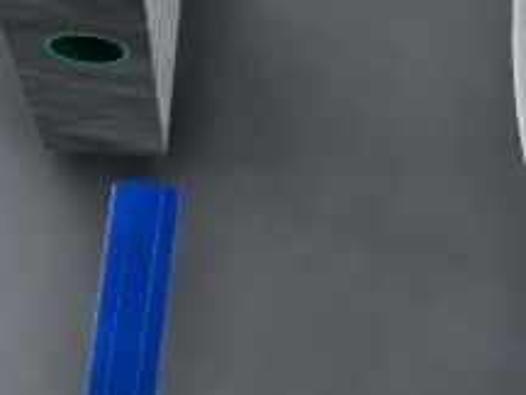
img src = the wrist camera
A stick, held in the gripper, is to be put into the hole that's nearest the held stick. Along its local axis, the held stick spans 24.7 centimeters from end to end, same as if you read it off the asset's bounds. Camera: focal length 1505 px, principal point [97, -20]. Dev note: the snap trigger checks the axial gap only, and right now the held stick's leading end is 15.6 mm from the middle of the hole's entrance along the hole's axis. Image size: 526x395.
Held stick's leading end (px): [146, 190]
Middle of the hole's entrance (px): [87, 49]
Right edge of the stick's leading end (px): [180, 194]
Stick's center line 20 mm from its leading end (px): [126, 359]
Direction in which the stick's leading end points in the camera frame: [0.13, -0.91, 0.40]
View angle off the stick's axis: 74°
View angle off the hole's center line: 69°
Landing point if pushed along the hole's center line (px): [158, 68]
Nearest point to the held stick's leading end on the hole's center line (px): [72, 172]
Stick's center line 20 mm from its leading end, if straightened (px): [130, 359]
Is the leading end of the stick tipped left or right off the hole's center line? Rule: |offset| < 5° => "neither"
neither
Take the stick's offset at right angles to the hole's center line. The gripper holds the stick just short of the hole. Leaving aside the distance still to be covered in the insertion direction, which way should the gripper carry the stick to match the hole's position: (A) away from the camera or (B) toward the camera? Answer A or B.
B
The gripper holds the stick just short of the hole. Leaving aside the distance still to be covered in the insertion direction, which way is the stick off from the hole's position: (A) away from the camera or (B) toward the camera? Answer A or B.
A
